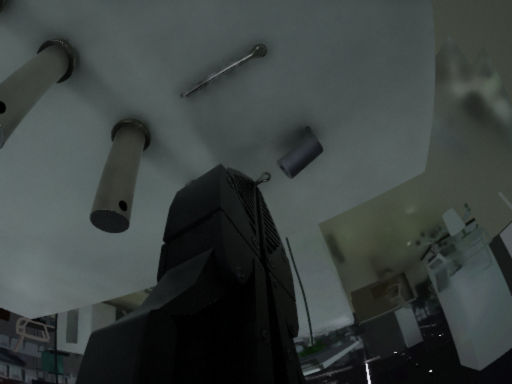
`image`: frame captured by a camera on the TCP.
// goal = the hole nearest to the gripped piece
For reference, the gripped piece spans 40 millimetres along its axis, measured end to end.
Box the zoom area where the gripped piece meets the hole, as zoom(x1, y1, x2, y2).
zoom(220, 120, 320, 220)
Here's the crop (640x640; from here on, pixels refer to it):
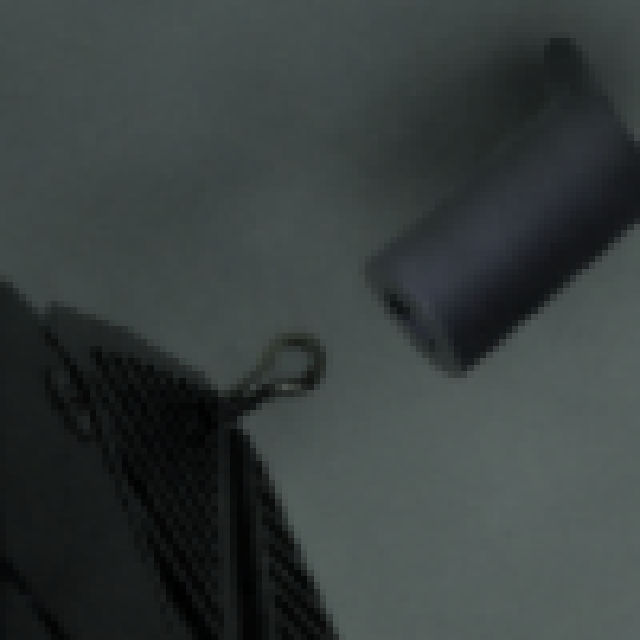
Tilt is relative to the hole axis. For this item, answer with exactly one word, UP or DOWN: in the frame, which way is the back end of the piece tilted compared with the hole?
UP
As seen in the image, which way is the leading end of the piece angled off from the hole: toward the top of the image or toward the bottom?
bottom
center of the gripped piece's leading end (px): [321, 343]
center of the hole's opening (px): [411, 320]
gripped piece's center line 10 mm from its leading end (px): [238, 400]
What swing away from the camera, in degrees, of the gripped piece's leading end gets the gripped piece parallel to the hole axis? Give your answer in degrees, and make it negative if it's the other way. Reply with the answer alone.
1
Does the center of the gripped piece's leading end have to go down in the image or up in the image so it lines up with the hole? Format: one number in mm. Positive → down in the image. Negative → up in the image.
4.1
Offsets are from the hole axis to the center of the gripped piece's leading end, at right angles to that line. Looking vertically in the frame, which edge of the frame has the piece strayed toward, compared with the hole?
The top edge
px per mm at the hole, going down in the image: 9.9
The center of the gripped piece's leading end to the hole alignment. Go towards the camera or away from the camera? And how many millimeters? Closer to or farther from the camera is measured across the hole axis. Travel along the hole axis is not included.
Unclear from this view: somewhere between 3.0 mm towards and 11.0 mm away. I'd look again from closer, or from another side.
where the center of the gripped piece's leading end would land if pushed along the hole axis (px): [385, 289]
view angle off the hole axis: 78°
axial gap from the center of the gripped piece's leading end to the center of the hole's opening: 8.6 mm
